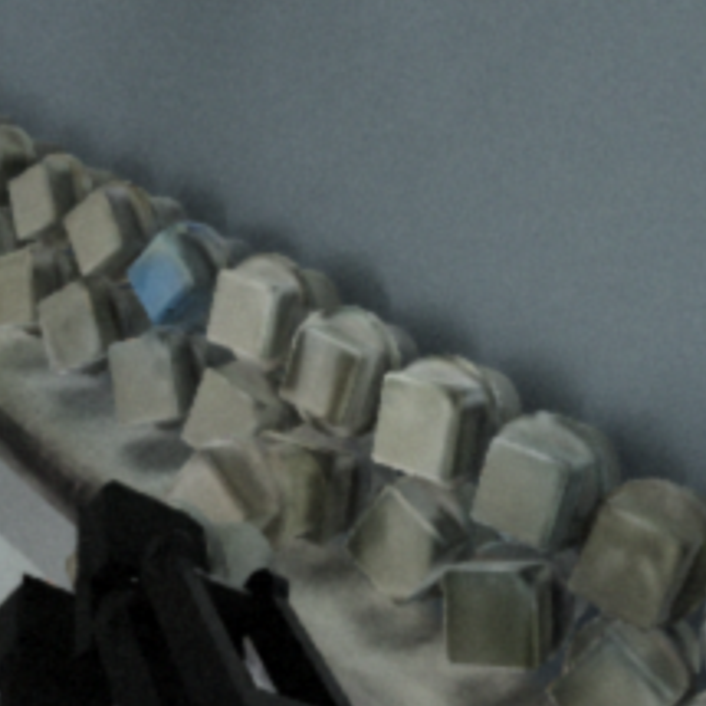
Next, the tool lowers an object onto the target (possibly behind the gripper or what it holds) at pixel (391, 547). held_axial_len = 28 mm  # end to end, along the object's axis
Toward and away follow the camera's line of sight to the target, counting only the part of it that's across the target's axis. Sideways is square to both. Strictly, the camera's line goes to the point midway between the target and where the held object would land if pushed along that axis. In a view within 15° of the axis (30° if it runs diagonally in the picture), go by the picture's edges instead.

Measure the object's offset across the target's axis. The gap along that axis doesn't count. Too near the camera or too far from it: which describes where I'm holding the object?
Too far from it.
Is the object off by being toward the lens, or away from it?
Away from the lens, 3 mm.
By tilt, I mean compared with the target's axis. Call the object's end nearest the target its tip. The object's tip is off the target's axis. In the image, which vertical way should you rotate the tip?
Up
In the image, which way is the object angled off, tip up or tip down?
Tip down
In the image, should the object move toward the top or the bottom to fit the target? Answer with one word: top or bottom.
bottom
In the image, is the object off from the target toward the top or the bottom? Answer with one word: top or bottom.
top
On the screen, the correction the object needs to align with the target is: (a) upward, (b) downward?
(b) downward
